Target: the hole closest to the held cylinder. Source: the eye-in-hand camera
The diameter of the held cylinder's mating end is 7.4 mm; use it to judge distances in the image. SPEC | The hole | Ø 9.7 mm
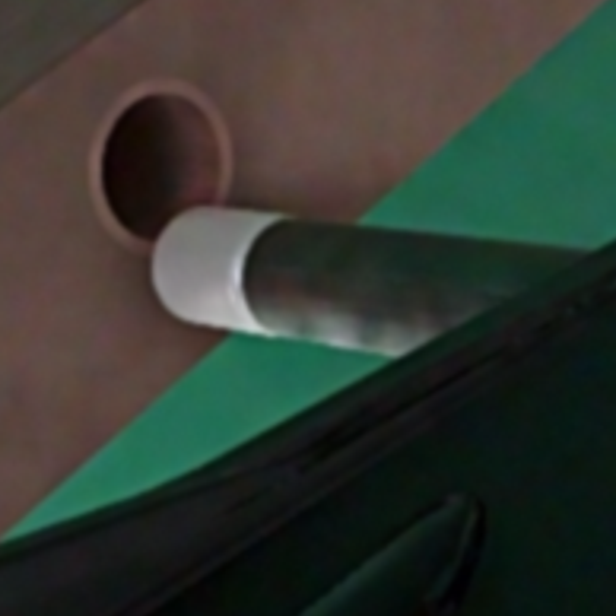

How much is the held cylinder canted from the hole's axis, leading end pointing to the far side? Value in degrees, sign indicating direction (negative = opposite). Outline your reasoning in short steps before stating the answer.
If it were straight, the held cylinder would be seen about 38° from end-on
It's seen about 34° from end-on
Its tail end leans 38 - 34 = 4° to the near side, so its leading end points to the far side
Final answer: 4
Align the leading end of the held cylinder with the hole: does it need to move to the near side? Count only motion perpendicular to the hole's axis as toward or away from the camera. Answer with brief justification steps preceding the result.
Leading end at [194, 263], hole at [162, 167]
Gap along the axis ≈ 2.6 mm
Pushed straight in, it lands at [170, 259]
Its miss has a component of 19.2 px to the far side
Scale that way ≈ 12.27 px/mm
Offset = 19.2 / 12.27 = 1.6 mm
Final answer: Yes
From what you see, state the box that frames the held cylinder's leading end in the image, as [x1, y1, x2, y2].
[146, 205, 241, 321]
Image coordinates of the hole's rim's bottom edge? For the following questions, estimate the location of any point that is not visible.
[152, 241]
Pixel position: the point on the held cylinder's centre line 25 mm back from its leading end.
[445, 298]
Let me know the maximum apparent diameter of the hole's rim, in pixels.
150 px
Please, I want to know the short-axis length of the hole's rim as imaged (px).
119 px
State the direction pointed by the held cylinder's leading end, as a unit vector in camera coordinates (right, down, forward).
[-0.58, 0.02, 0.82]
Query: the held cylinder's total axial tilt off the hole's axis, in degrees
4°
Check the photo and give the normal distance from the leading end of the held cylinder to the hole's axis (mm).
6.1 mm
